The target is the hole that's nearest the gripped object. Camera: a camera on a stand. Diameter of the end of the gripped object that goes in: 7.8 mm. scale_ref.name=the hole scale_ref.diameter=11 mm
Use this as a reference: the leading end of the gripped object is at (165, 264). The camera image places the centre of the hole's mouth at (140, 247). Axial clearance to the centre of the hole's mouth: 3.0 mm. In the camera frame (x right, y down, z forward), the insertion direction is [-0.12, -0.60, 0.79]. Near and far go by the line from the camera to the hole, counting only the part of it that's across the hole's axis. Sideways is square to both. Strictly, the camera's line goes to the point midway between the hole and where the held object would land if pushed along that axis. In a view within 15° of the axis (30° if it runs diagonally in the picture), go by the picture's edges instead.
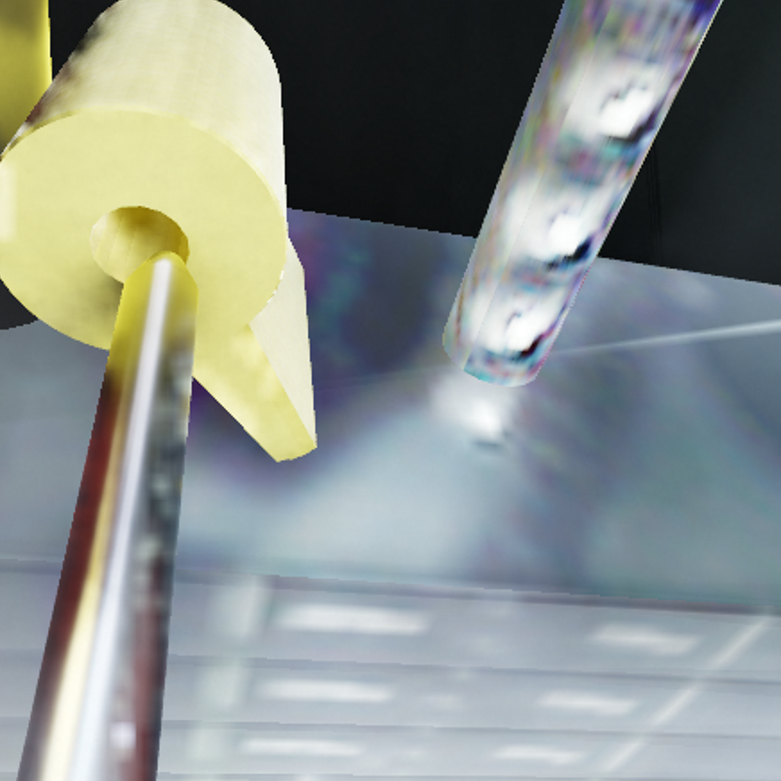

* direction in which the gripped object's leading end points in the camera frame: [-0.12, -0.65, 0.75]
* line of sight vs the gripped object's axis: 39.0 degrees
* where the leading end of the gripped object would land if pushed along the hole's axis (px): (168, 250)
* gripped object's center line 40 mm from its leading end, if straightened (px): (97, 601)
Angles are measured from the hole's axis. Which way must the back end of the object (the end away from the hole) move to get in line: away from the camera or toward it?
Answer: Toward it
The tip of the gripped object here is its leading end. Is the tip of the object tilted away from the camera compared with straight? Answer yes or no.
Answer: no
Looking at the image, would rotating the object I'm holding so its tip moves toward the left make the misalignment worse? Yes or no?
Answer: Yes
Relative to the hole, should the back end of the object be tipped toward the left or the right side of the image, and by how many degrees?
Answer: Toward the left side, 1.8 degrees
